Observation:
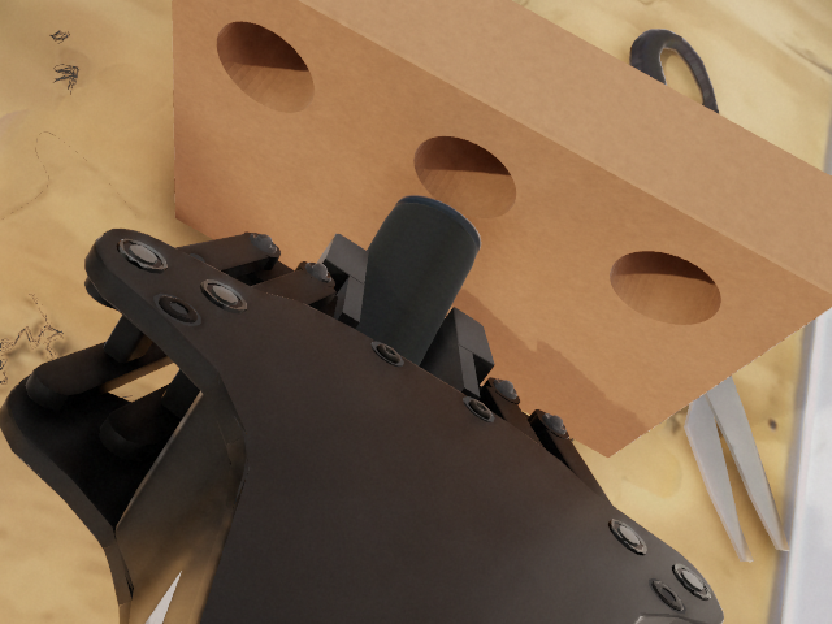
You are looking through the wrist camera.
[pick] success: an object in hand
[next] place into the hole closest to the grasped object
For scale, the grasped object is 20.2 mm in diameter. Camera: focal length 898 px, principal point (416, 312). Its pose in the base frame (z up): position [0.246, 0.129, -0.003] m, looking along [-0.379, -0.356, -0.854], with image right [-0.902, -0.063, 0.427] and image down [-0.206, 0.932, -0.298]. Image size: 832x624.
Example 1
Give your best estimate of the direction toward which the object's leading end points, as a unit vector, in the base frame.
[-0.37, -0.92, 0.13]
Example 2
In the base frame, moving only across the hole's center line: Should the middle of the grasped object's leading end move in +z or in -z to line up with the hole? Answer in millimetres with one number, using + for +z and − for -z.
2.2
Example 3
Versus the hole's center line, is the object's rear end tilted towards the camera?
no
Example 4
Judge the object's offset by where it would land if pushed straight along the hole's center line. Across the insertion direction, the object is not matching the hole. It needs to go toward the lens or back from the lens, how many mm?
Toward the lens, 2.3 mm.
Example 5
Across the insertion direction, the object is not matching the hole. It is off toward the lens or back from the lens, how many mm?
Back from the lens, 2.3 mm.
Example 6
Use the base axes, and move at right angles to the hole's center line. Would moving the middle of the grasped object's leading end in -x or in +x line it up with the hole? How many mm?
+x, 0.6 mm
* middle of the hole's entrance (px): (464, 179)
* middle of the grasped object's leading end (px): (438, 225)
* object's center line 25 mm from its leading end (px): (382, 325)
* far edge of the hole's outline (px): (447, 207)
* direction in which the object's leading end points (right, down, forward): [0.45, -0.82, 0.36]
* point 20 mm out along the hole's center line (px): (423, 248)
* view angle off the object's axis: 64°
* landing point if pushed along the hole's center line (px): (461, 185)
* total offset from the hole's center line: 2.3 mm
